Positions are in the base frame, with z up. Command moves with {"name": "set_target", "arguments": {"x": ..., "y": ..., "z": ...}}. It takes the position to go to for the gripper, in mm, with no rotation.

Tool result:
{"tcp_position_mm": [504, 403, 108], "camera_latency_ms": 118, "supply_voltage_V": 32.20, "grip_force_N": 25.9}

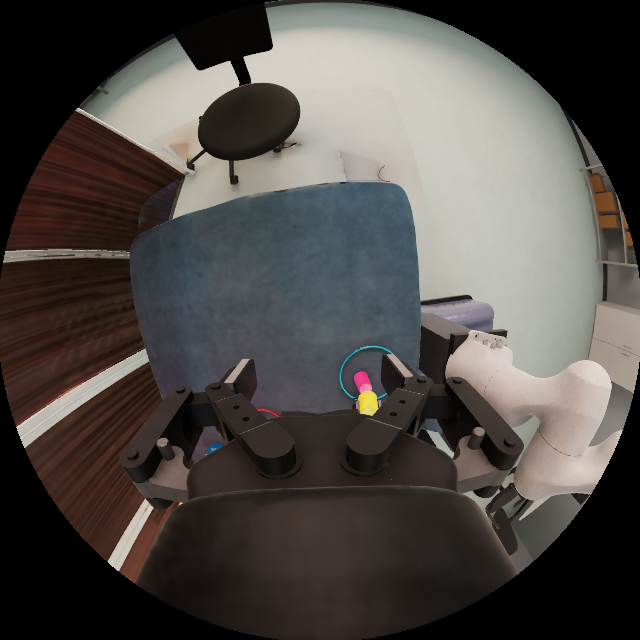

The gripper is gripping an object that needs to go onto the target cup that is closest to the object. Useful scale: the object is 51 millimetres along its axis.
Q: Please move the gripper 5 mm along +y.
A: {"name": "set_target", "arguments": {"x": 504, "y": 408, "z": 108}}
